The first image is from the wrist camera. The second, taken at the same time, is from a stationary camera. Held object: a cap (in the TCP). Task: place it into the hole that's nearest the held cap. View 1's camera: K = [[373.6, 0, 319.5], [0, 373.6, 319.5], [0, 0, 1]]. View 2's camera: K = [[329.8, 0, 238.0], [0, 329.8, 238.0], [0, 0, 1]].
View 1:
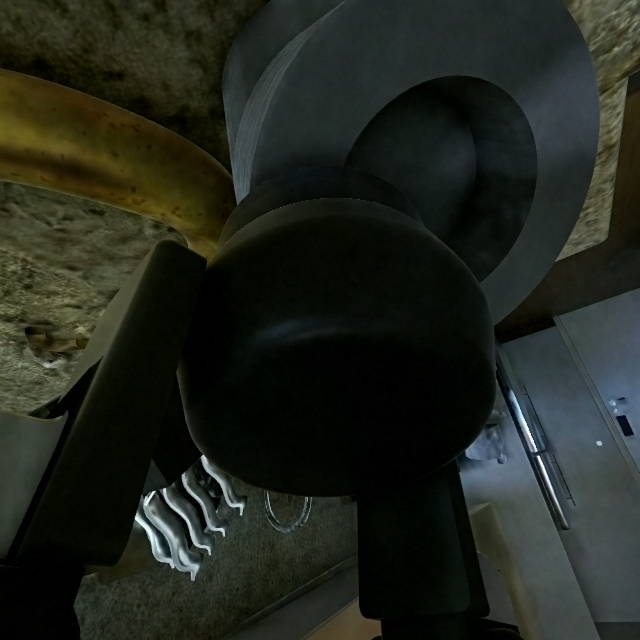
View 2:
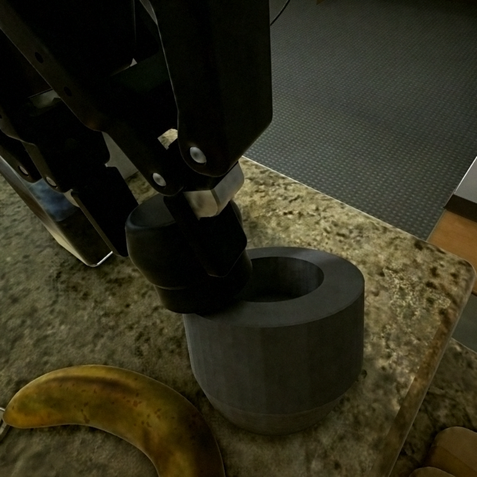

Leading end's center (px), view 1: (323, 271)

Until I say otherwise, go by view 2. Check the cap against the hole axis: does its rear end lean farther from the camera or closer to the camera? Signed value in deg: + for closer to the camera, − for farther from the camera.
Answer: +13

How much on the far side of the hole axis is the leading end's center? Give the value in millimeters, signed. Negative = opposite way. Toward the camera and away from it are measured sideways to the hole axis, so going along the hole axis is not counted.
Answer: -11.6

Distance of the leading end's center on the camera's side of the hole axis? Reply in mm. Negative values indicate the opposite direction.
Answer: +11.6

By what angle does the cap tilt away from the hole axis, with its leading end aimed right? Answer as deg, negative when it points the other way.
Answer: +11

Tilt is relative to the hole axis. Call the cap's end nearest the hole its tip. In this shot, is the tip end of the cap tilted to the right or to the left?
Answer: It's tilted to the right.
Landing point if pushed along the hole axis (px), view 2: (207, 292)
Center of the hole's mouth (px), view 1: (439, 209)
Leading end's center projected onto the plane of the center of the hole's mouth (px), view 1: (314, 259)
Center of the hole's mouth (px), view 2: (268, 276)
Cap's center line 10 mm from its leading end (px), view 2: (198, 262)
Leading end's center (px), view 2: (205, 278)
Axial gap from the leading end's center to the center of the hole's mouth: 7.6 mm
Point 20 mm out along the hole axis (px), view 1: (491, 231)
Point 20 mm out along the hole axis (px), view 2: (266, 240)
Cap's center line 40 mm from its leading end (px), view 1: (342, 422)
